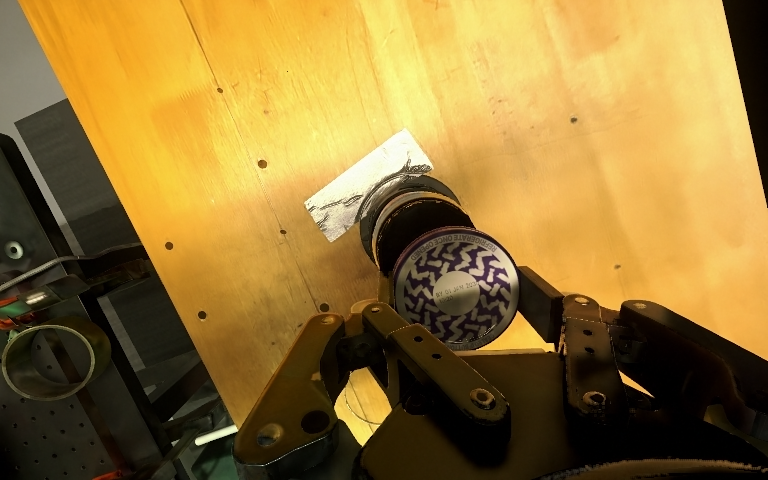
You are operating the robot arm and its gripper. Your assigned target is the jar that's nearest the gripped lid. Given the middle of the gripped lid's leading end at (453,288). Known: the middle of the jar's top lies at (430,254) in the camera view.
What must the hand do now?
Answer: Move the gripped lid 10.9 mm left and 15.7 mm up in the image. Then slide it straight on.
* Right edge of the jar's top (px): (483,254)
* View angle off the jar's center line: 13.4°
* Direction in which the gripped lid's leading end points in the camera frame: [0.02, -0.17, 0.99]
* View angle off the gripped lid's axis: 21.9°
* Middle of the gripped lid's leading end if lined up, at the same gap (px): (433,259)
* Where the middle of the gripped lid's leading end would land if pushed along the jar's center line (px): (448,280)
